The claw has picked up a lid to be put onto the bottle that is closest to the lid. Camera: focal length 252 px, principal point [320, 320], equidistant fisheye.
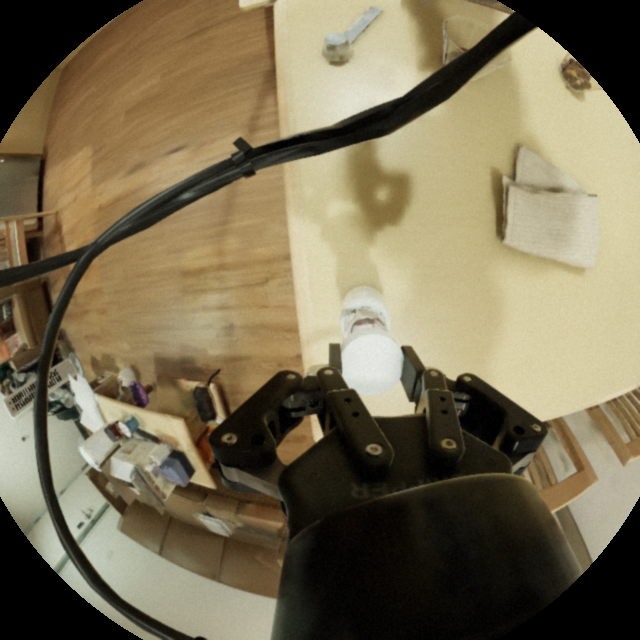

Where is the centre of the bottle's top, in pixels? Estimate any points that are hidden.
[367, 337]

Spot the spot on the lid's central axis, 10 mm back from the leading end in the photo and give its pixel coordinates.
[370, 362]

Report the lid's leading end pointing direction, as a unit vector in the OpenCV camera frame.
[0.06, -0.22, 0.97]

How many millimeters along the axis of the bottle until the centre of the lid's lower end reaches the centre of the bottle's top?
37.1 mm

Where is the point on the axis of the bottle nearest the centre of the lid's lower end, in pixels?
[368, 357]

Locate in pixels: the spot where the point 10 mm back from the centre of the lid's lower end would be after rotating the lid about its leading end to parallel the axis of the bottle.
[369, 364]

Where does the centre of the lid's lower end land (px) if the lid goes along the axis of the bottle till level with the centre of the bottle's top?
[367, 337]

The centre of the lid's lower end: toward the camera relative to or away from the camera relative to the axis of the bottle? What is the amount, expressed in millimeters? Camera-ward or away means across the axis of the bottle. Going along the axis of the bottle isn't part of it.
0.2 mm away

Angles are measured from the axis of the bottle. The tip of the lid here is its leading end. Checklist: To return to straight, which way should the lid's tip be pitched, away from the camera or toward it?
The tip should be pitched 5° toward the camera.

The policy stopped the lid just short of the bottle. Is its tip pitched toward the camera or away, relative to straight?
Its tip is pitched away from the camera.

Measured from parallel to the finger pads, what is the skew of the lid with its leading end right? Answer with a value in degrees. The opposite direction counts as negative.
0

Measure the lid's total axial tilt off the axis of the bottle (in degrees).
8
